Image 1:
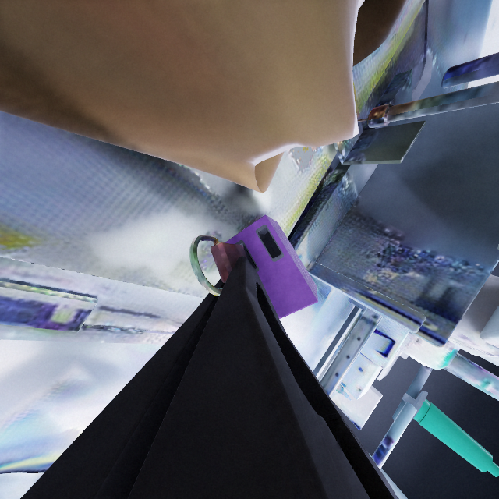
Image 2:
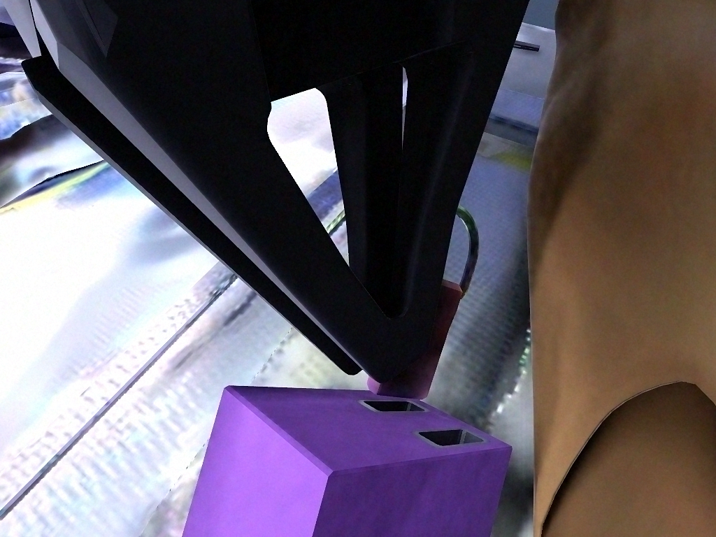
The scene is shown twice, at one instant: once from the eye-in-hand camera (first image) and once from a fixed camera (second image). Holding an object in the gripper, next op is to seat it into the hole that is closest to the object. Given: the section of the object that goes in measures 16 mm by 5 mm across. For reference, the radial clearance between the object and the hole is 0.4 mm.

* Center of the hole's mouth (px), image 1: [245, 257]
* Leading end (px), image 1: [243, 258]
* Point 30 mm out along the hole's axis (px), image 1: [219, 263]
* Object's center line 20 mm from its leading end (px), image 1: [229, 261]
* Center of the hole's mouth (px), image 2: [395, 406]
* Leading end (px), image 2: [396, 394]
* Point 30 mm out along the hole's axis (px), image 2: [428, 282]
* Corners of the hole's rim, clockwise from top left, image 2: [361, 401], [408, 401], [426, 410], [379, 411]
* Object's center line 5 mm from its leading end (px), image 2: [402, 374]
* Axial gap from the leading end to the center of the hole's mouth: 3 mm
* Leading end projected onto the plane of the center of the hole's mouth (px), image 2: [393, 405]
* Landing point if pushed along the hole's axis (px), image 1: [245, 258]

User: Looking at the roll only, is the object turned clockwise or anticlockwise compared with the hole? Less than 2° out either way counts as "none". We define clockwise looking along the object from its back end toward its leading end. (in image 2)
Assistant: Clockwise

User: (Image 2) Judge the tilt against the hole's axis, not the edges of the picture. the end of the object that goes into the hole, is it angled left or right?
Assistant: left

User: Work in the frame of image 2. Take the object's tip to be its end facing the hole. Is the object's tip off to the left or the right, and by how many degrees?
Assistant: The left, 3°

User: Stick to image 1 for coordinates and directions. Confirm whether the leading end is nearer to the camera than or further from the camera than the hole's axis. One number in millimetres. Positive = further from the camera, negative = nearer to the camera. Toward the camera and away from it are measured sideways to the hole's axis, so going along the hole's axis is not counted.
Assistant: 0
